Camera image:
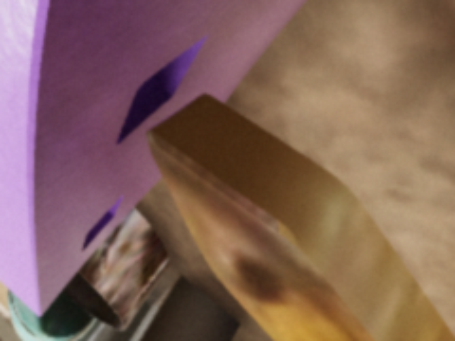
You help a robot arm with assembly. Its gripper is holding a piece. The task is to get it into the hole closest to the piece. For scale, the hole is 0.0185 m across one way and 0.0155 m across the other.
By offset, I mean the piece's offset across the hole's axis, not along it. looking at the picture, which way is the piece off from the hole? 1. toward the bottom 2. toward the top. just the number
1
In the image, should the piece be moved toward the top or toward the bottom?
Top
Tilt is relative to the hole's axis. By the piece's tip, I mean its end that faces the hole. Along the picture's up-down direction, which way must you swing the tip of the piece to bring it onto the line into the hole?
Downward
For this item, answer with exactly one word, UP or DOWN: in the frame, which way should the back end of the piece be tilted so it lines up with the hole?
UP
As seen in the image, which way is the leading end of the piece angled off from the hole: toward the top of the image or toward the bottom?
top
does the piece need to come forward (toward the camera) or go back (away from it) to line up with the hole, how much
forward, 3.9 mm
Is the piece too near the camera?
No
